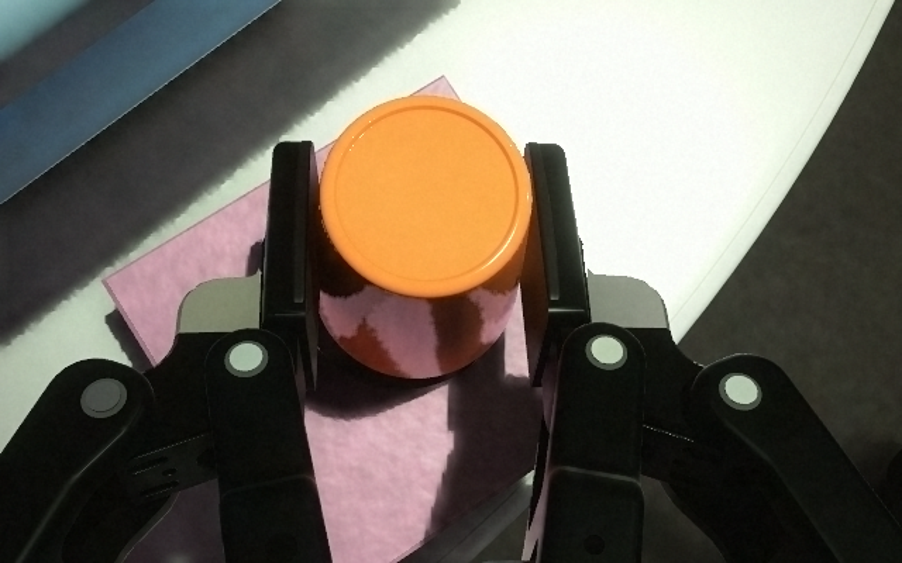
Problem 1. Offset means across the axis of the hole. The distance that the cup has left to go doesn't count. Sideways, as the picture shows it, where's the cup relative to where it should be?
Too far right
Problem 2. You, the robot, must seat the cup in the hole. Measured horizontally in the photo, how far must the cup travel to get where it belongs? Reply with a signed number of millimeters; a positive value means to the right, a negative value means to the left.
-2.3 mm
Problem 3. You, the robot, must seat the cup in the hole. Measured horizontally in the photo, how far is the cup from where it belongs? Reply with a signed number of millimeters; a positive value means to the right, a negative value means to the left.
+2.3 mm
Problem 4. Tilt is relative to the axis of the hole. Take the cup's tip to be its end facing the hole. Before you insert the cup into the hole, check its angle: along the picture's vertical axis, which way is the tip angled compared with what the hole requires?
Down
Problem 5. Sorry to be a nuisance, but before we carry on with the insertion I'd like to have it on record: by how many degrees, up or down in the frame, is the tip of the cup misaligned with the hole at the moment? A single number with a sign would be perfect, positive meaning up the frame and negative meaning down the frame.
-4°
